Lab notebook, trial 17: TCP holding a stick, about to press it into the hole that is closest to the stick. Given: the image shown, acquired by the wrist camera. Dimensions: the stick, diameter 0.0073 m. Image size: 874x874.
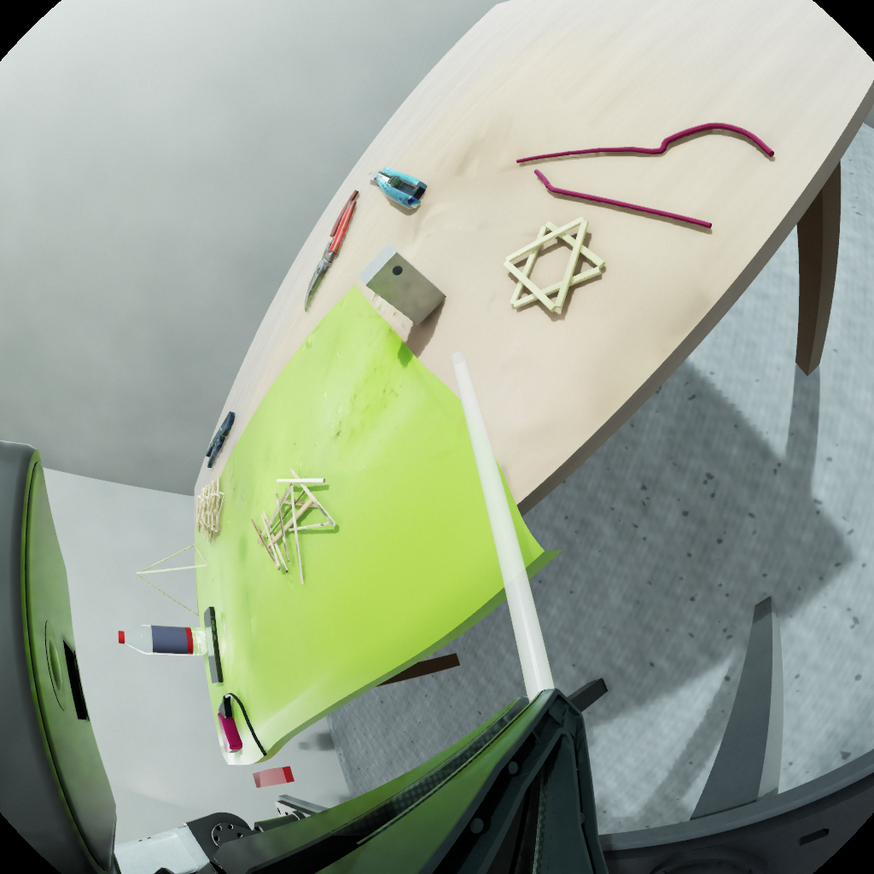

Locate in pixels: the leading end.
(457, 358)
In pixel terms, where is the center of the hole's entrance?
(397, 270)
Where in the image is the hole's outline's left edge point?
(392, 271)
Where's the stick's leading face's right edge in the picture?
(465, 357)
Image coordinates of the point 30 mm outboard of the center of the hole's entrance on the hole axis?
(410, 286)
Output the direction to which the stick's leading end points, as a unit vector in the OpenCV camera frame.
[-0.11, -0.69, 0.71]
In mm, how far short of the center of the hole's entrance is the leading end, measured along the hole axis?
127.5 mm
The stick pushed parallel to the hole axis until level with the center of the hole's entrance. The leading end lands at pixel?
(384, 265)
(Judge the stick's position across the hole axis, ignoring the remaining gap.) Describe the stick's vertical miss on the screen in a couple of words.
Too far up
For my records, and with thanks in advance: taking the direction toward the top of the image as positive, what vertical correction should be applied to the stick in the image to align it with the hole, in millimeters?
-5.8 mm
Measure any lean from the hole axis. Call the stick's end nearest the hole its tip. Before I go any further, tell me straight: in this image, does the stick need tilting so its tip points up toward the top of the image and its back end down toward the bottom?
Yes
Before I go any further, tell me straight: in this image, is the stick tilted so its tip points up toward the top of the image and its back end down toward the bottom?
No
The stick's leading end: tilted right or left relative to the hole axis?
right
